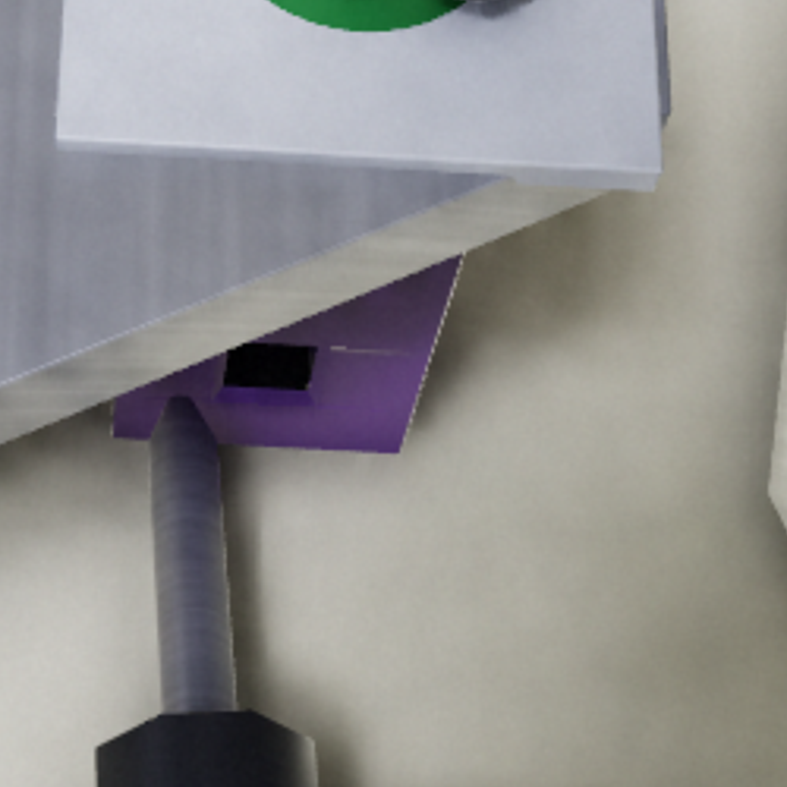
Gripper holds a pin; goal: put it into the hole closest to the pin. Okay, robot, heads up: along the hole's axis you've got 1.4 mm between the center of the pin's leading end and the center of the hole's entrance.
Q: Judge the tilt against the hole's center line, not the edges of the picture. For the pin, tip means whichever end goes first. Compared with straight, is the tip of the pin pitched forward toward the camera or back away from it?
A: The tip is pitched back away from the camera.
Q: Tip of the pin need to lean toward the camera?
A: Yes
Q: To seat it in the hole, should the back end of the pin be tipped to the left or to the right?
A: left
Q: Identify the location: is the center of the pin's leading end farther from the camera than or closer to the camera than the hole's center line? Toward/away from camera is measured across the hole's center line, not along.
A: farther
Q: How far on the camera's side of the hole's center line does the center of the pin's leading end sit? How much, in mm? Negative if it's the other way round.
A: -1.8
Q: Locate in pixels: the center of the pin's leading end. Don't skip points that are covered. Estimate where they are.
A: (179, 400)
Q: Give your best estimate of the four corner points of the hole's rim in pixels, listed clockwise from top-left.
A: (228, 344), (317, 348), (308, 398), (223, 394)
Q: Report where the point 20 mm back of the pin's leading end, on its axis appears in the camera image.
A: (194, 639)
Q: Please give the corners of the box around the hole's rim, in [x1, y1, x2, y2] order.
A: [223, 344, 317, 398]
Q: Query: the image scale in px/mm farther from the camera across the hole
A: 7.9
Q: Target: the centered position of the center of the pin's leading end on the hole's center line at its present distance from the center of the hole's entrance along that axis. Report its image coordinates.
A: (268, 389)
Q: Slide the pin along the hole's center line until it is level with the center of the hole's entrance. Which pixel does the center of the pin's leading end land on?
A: (180, 383)
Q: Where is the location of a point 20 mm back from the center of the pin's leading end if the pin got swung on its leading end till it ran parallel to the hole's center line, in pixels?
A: (166, 653)
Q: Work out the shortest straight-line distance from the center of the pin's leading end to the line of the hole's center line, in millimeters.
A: 6.6
